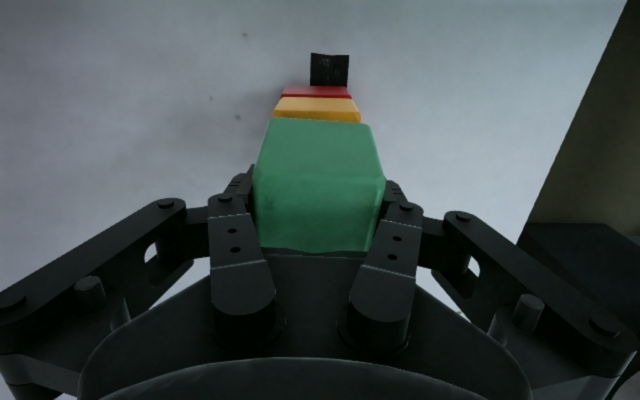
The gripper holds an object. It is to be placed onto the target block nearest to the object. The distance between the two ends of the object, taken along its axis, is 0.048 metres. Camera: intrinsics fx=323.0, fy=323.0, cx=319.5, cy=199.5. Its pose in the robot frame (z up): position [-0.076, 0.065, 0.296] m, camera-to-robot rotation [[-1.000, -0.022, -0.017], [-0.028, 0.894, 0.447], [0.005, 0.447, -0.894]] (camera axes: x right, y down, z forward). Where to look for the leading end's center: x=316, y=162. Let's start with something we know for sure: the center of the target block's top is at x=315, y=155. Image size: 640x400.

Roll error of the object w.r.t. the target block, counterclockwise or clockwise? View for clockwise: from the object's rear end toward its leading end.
Clockwise
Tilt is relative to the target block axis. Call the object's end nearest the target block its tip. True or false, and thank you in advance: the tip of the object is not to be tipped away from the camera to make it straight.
False
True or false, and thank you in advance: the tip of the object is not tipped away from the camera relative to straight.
True
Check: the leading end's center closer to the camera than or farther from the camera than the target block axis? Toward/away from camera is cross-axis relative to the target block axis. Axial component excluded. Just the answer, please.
Closer
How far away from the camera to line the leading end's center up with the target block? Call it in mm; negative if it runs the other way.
2.0
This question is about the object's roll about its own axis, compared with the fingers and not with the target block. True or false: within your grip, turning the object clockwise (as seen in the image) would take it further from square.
True
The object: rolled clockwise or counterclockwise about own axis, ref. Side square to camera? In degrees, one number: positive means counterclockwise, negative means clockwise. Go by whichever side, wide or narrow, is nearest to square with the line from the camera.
-3
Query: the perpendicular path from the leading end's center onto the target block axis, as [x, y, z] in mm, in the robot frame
[0.6, 2.0, 0.0]
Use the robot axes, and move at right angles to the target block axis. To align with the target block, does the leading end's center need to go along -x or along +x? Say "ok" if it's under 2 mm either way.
ok
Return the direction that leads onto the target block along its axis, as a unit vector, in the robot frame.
[0.00, 0.00, -1.00]
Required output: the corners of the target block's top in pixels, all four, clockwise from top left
x=272, y=111, x=361, y=113, x=354, y=194, x=275, y=192
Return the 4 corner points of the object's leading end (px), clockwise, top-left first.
x=269, y=115, x=371, y=122, x=356, y=202, x=271, y=196
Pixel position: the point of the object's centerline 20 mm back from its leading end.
x=316, y=185
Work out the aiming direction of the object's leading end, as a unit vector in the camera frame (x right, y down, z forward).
[0.00, -0.62, 0.78]
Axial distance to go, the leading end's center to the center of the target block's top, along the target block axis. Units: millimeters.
17.6 mm
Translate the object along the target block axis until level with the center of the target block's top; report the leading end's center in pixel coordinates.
x=317, y=151
